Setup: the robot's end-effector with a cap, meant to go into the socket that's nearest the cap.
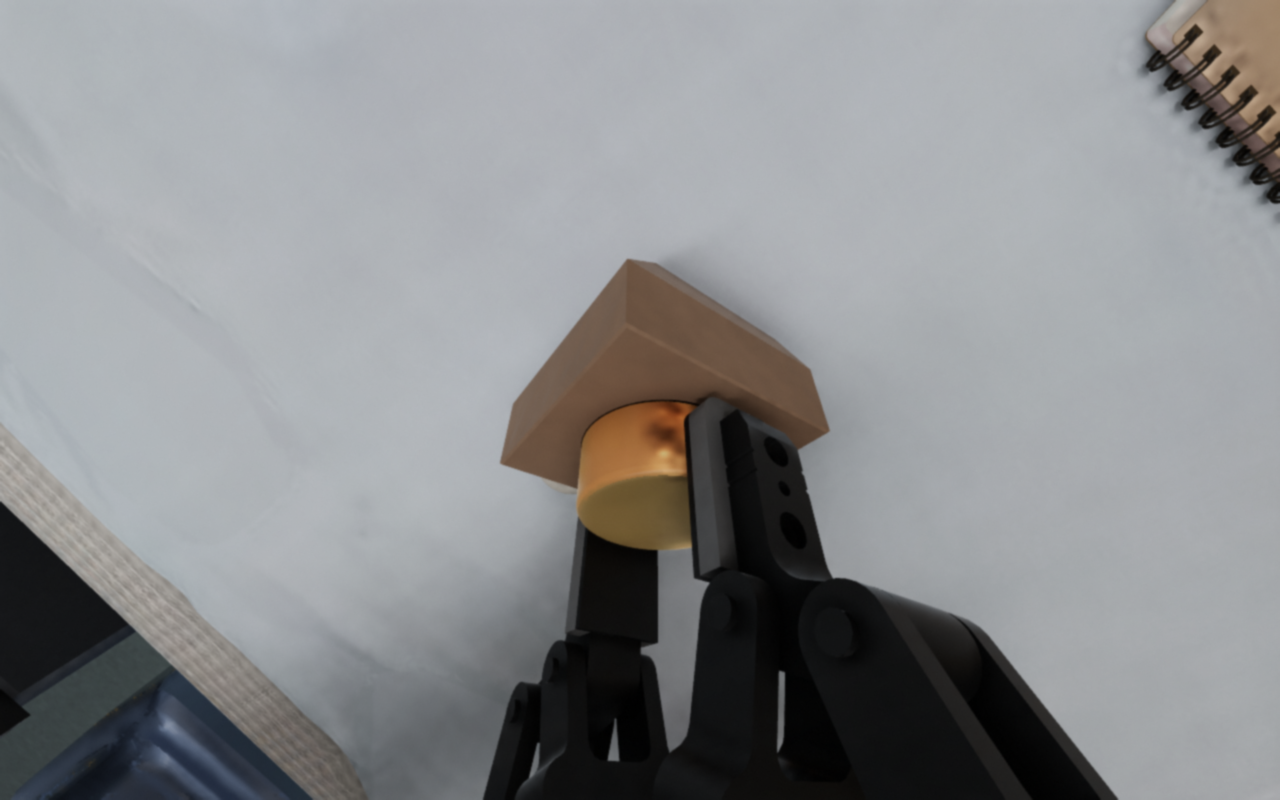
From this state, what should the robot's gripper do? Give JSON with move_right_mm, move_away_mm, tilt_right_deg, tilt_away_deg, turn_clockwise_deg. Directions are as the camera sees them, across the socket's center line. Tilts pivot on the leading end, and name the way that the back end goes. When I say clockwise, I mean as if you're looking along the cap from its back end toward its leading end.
{"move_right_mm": 0.0, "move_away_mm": 0.3, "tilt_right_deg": 1, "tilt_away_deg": 1, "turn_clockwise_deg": 0}
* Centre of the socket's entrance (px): (660,450)
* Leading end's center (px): (660,451)
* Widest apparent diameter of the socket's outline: 161 px
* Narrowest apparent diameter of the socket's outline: 89 px
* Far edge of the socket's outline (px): (662,489)
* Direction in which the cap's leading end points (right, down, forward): [0.02, -0.76, 0.65]

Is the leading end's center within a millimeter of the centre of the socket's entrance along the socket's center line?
Yes
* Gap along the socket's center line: 0.5 mm
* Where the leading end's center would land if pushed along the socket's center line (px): (660,449)
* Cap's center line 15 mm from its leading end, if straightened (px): (662,504)
